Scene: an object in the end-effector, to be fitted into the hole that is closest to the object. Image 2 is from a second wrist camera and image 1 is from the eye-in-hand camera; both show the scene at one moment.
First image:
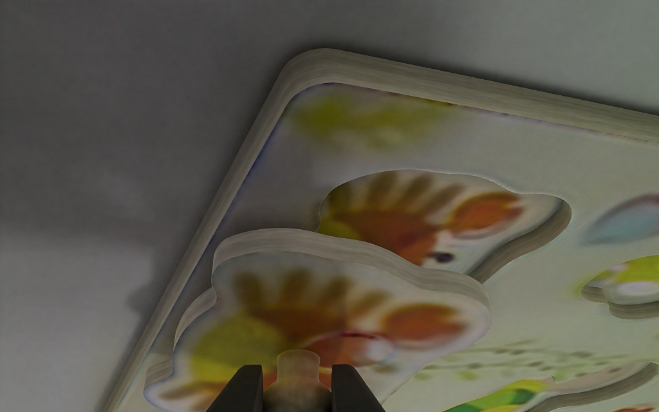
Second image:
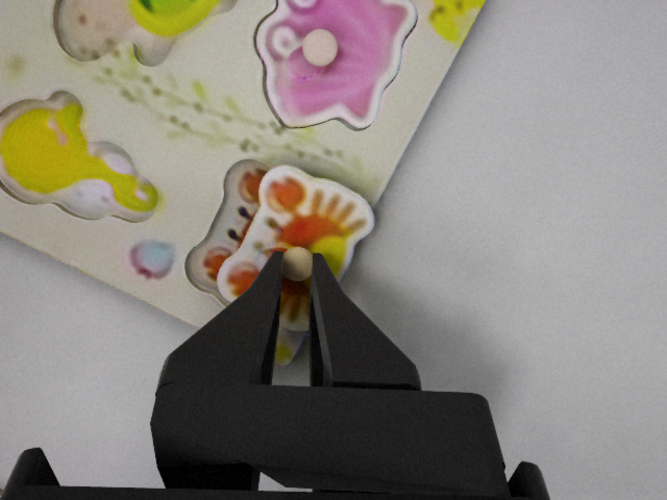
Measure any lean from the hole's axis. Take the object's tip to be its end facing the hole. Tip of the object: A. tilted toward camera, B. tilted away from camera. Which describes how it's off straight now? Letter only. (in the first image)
B
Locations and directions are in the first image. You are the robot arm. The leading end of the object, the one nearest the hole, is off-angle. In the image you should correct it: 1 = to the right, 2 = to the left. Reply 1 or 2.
2
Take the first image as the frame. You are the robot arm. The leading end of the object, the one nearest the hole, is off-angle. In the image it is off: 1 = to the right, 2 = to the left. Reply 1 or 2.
1
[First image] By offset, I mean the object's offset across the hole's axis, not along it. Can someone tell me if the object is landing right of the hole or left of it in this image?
It's landing left of it.
